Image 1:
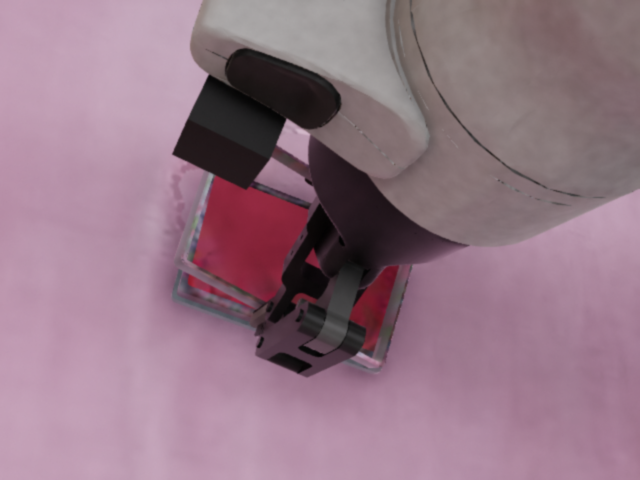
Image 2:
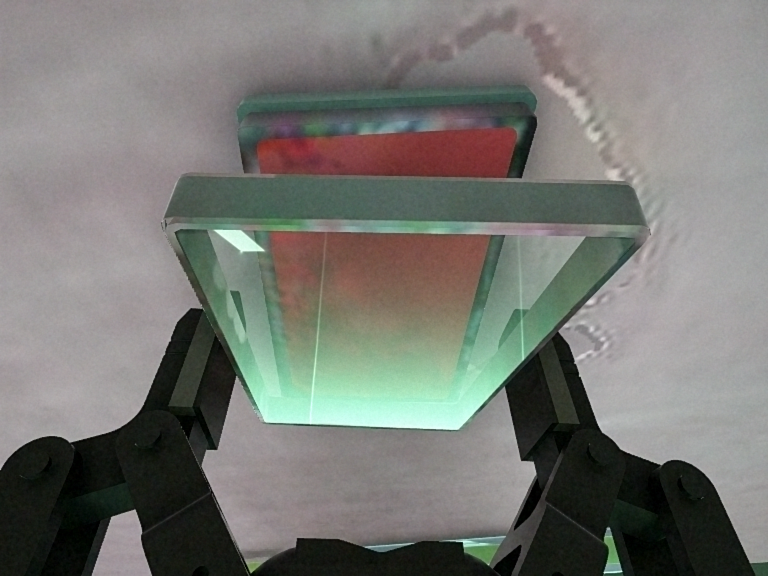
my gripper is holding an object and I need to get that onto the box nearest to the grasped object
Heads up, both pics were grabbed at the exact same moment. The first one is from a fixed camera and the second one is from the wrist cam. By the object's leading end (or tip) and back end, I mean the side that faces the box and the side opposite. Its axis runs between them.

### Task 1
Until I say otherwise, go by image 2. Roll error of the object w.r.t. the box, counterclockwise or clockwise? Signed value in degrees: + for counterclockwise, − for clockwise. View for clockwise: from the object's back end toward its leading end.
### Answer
-2.6
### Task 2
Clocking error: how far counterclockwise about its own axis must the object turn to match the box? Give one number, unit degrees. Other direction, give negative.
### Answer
+2.6
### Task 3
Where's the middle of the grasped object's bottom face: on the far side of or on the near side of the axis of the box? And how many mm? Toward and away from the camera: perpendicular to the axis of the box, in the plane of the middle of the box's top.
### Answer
Near side, 6 mm
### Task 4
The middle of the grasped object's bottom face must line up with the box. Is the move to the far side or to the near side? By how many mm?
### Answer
Far side, 6 mm
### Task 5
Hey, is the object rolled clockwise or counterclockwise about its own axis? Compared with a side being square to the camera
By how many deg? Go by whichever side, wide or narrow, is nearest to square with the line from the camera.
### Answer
Clockwise, 3.8°
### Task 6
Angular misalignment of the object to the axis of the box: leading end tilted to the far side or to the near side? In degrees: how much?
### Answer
Near side, 15.8°
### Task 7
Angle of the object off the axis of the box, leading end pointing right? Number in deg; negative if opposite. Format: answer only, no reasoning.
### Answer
+1.6
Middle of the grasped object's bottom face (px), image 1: (298, 249)
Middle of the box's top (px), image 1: (299, 264)
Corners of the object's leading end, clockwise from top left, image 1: (221, 121), (410, 239), (372, 370), (159, 262)
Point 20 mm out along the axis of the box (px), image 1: (309, 253)
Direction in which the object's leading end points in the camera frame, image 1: [-0.53, 0.19, 0.83]
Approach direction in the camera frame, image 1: [-0.30, 0.31, 0.90]
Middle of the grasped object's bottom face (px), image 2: (375, 334)
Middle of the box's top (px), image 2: (376, 298)
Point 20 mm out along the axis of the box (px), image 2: (376, 344)
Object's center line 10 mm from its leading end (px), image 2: (375, 367)
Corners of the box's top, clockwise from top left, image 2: (223, 105), (541, 118), (458, 404), (281, 401)
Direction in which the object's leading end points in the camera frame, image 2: [0.01, -0.85, 0.53]
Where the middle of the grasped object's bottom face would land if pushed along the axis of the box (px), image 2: (375, 284)
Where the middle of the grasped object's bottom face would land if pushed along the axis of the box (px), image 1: (288, 261)
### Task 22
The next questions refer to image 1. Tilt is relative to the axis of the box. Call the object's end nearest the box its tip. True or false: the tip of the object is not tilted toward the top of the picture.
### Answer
False
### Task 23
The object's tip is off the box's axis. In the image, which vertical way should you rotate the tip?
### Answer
Down
